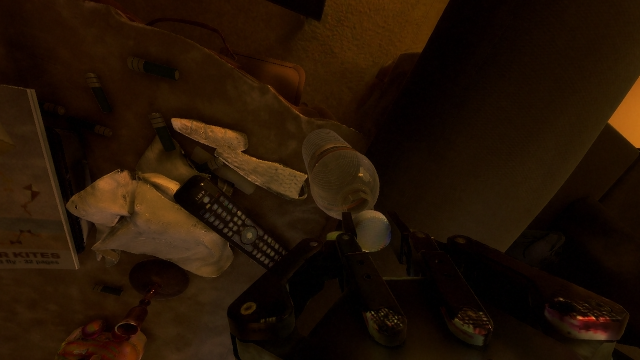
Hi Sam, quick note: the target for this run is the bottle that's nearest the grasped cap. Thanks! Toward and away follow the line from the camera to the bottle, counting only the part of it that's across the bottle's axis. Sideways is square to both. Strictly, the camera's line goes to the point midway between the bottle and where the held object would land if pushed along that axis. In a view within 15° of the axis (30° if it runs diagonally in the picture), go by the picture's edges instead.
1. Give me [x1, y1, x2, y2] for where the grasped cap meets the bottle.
[310, 160, 410, 260]
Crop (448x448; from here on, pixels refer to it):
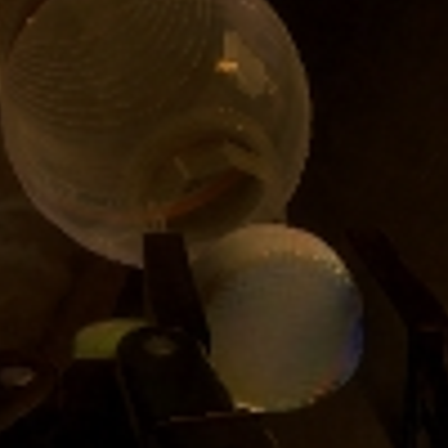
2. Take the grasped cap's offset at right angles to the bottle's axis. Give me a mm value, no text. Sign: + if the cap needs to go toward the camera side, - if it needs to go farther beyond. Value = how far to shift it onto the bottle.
12.1
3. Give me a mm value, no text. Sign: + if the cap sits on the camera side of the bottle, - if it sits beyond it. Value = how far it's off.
-12.1
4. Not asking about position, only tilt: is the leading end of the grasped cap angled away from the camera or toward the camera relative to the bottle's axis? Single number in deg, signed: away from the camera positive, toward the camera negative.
+12
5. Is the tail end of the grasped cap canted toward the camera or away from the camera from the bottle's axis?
Toward
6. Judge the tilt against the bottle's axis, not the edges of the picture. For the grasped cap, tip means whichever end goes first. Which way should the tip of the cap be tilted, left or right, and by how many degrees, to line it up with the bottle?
Left, 4 degrees
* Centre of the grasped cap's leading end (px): (265, 304)
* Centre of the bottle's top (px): (222, 220)
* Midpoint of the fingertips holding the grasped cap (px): (260, 283)
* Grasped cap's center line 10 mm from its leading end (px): (277, 334)
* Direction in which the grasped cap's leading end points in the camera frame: [0.02, -0.26, 0.97]
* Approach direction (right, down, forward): [-0.15, -0.38, 0.91]
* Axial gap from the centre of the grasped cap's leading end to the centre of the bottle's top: 0.0096 m
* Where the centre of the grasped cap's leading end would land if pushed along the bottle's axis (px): (246, 273)
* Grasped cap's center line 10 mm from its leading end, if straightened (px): (287, 341)
